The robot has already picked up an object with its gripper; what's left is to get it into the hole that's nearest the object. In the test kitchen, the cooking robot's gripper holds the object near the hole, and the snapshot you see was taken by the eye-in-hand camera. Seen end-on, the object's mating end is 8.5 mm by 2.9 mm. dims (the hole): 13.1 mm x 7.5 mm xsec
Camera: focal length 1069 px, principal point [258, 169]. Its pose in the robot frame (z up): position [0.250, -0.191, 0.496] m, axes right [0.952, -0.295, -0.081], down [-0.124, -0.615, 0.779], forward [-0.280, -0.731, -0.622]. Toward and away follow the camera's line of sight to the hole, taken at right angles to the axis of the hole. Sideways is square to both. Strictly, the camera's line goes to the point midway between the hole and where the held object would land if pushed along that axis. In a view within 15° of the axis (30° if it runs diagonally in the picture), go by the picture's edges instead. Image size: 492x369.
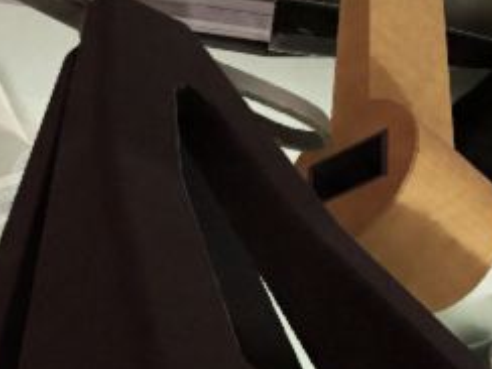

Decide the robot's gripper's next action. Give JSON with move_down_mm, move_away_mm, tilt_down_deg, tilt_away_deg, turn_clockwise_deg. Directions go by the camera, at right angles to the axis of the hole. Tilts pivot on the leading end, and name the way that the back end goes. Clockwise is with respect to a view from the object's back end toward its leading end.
{"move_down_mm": 1.4, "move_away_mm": -3.0, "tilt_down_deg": -9, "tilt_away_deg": 10, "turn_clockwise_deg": -2}

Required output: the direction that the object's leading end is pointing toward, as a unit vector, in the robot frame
[0.43, -0.87, -0.23]

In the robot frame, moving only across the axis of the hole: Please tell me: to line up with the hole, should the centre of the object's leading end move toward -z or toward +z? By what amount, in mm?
+z, 3.2 mm

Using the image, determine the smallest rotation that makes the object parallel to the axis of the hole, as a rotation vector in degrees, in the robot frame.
[-12, -6, -1]

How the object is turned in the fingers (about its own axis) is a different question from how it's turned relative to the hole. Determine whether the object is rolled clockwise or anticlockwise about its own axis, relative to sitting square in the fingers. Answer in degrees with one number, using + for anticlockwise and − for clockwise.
-10.4

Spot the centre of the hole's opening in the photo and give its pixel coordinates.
[346, 170]

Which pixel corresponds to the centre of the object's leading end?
[323, 139]

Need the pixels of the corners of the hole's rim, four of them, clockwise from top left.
[313, 167], [381, 133], [381, 173], [311, 206]

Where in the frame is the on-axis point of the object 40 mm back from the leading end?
[113, 34]

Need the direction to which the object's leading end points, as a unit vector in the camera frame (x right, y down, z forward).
[0.69, 0.31, 0.66]

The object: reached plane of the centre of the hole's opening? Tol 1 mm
no

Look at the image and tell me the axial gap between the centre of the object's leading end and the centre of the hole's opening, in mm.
4.5 mm

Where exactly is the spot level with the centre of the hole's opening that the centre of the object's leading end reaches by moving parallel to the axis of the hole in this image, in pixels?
[343, 155]
